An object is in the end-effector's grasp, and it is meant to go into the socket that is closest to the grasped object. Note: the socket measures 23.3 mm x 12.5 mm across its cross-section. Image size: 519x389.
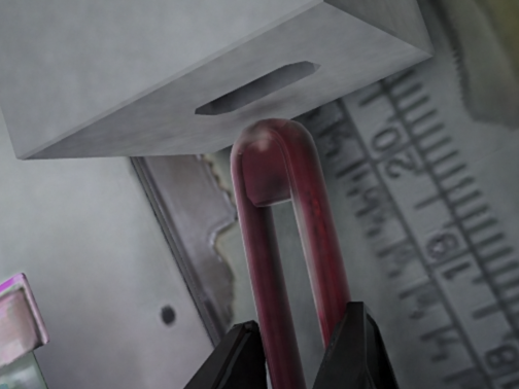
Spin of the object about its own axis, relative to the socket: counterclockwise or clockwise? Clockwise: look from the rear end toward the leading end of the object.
counterclockwise
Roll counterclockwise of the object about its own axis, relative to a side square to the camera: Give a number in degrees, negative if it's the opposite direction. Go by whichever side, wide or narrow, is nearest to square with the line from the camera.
35
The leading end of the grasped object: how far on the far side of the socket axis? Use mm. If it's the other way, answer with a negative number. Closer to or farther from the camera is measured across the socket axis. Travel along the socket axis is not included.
16.3
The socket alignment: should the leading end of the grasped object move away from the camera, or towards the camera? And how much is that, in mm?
towards, 16.3 mm
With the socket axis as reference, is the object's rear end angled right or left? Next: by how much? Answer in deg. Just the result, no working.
left, 7°
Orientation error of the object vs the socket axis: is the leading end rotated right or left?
right
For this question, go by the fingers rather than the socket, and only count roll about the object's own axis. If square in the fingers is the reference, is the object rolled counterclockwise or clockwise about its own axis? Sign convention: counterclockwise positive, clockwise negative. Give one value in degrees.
6
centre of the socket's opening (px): (256, 90)
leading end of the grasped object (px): (265, 121)
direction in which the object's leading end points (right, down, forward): [-0.19, -0.98, 0.07]
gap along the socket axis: 2.5 mm
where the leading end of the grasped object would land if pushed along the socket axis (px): (261, 109)
